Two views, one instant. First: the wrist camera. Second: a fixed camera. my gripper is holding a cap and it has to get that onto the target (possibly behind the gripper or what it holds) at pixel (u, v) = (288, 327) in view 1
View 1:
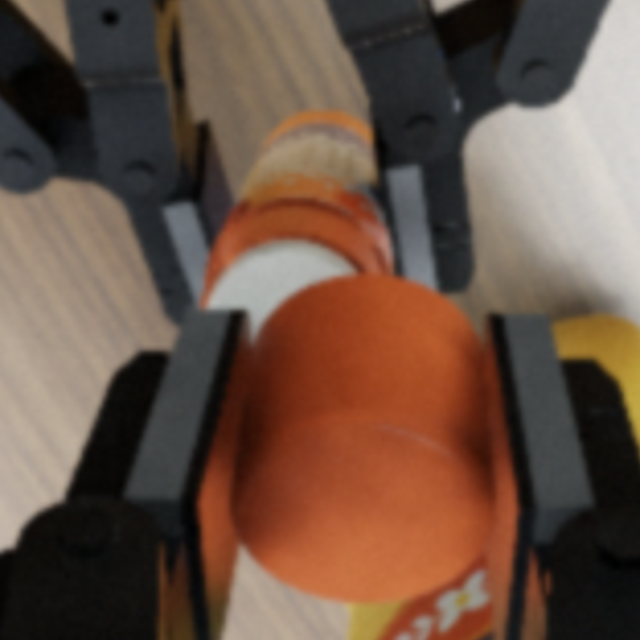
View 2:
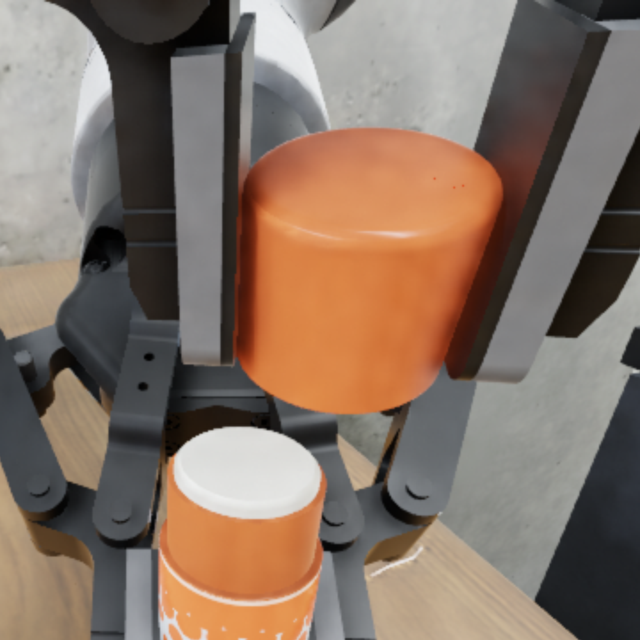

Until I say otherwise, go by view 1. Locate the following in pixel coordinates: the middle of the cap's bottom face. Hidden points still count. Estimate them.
(367, 371)
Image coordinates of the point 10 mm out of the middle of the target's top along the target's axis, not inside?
(281, 354)
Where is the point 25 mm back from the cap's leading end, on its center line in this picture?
(362, 524)
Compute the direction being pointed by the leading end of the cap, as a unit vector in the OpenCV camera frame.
[0.04, -0.50, 0.87]
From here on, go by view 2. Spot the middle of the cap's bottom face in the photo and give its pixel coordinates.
(334, 344)
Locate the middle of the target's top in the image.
(245, 459)
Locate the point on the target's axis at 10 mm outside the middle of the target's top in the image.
(249, 404)
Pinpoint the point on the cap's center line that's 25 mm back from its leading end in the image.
(369, 169)
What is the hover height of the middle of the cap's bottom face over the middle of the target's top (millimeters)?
20 mm
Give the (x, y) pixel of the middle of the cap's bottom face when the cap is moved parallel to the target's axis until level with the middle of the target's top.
(317, 460)
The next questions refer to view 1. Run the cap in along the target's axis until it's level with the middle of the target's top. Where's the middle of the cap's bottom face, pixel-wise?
(370, 317)
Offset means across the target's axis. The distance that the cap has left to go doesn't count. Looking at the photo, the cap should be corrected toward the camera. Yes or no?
No
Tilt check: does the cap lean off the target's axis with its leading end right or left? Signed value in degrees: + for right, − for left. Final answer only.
-3
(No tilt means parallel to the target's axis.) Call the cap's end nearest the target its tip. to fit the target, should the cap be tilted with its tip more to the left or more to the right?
right
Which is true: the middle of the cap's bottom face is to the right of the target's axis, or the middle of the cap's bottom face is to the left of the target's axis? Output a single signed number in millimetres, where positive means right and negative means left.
11
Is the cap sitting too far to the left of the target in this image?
No
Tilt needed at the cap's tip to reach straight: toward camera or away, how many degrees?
Away, 17°
